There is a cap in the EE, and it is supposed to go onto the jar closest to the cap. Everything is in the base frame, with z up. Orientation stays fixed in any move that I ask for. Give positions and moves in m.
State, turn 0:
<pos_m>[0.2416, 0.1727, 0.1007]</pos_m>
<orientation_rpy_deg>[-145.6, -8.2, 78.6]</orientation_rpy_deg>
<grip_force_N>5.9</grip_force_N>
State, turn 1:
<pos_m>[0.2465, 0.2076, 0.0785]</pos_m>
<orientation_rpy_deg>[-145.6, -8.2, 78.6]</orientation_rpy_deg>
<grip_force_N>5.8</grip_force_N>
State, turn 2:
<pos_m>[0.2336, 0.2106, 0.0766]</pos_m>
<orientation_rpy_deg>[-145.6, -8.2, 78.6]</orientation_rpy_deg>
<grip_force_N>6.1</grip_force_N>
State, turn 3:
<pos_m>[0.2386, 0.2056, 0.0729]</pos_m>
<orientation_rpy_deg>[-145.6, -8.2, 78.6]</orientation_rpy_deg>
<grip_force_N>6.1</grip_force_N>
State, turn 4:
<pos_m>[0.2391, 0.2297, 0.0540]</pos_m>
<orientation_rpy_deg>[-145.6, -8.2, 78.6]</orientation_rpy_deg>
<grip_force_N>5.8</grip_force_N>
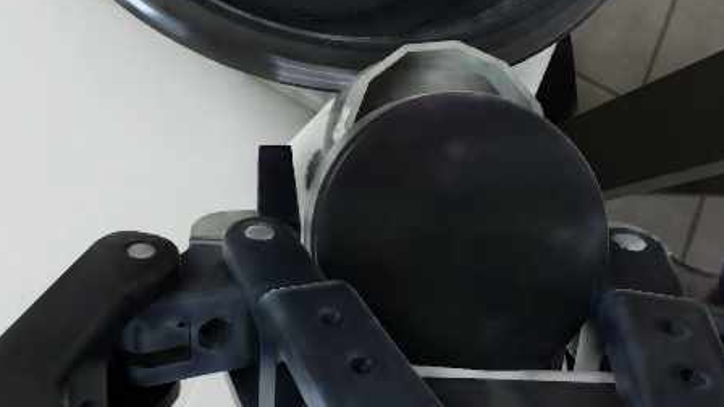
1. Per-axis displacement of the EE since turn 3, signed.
[0.0005, 0.0241, -0.0189]

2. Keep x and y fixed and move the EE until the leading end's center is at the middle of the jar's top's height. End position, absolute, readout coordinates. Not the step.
[0.2391, 0.2297, 0.0449]

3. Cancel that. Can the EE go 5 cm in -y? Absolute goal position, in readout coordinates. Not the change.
[0.2391, 0.1797, 0.0540]
